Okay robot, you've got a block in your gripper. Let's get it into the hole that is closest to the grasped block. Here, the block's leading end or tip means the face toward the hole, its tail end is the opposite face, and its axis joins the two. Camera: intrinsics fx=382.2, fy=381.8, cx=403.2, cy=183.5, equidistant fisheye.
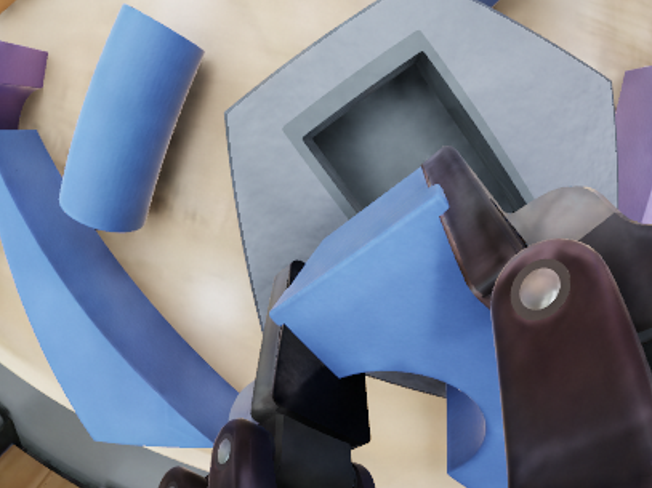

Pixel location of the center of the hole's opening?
(446, 209)

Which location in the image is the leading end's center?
(461, 304)

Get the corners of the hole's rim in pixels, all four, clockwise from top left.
(300, 137), (422, 50), (565, 268), (462, 345)

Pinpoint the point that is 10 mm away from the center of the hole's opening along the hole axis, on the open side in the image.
(454, 216)

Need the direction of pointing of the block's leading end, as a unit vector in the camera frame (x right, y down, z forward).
[0.08, -0.23, 0.97]

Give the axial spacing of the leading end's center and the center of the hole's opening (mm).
5.4 mm

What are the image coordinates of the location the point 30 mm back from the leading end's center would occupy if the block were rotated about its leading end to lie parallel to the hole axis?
(496, 363)

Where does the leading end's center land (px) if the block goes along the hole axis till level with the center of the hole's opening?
(457, 296)

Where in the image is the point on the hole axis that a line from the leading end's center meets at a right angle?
(450, 213)

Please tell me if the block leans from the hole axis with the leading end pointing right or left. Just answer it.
right

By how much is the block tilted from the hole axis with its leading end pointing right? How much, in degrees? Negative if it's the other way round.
+10

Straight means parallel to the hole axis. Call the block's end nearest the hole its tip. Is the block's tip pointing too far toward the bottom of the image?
No

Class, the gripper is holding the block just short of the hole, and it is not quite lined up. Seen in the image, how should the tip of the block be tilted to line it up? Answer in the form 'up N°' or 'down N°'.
down 6°

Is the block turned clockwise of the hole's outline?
No.

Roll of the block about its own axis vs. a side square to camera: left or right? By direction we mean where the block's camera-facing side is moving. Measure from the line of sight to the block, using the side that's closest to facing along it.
left

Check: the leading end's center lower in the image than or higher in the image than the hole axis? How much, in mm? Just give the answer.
lower, 25.6 mm

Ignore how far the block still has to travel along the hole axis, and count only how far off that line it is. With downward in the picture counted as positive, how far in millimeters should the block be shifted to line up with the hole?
-25.6 mm
